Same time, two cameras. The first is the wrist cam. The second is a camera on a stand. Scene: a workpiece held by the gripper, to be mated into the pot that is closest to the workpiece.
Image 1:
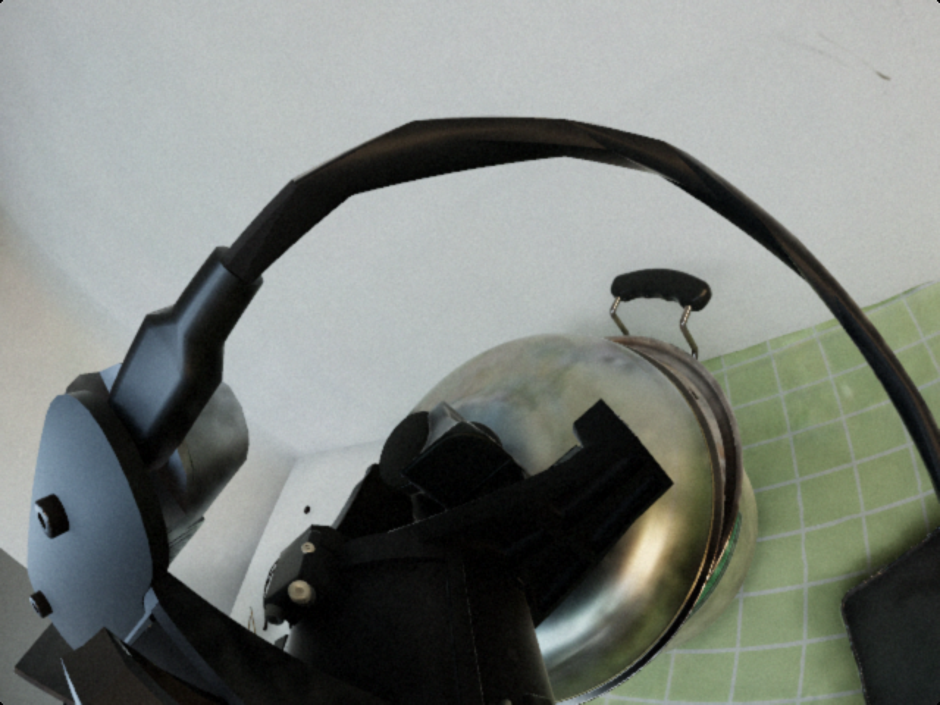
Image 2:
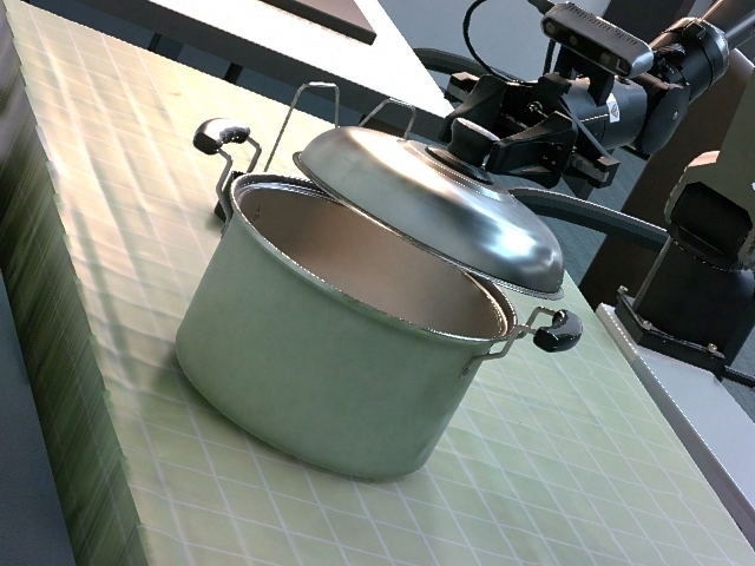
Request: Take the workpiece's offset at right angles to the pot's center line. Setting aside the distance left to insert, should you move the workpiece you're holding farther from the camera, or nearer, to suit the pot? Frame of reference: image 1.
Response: Farther
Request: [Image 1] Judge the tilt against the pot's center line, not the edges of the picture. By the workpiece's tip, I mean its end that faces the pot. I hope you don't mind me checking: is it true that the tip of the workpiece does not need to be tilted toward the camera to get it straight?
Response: No
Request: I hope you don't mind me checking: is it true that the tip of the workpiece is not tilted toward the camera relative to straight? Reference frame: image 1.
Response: Yes
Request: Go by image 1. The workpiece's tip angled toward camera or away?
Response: away
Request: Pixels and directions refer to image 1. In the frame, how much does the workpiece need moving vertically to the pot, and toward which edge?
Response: 23.3 mm, toward the top edge
